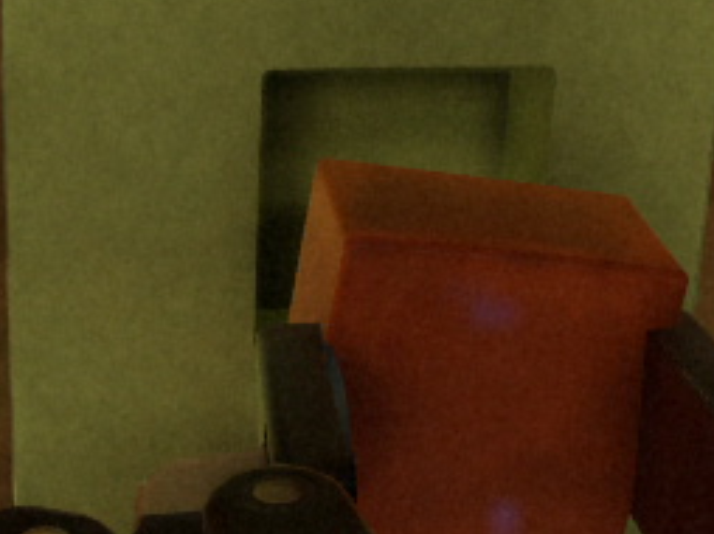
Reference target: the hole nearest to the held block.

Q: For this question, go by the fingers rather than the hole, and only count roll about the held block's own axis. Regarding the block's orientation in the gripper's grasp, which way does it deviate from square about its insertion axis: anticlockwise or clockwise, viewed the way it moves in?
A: Clockwise
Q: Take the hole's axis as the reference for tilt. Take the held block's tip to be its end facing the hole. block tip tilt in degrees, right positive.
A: 7.0
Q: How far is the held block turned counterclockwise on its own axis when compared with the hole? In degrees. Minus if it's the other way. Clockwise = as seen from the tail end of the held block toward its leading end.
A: -6.9
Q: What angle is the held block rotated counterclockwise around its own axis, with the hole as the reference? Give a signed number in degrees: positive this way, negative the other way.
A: -6.9
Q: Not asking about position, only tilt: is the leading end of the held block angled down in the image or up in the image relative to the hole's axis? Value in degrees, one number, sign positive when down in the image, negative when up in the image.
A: -2.0
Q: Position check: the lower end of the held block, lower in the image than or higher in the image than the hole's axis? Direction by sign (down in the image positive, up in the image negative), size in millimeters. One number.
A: 8.6
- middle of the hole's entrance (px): (403, 212)
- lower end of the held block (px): (444, 318)
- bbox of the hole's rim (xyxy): [253, 65, 556, 354]
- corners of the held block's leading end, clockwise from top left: (314, 153), (629, 194), (563, 470), (267, 436)
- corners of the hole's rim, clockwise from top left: (260, 68), (556, 65), (533, 343), (253, 354)
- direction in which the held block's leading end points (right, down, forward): [-0.04, -0.35, 0.94]
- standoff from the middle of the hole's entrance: 16.7 mm
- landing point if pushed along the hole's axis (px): (407, 275)
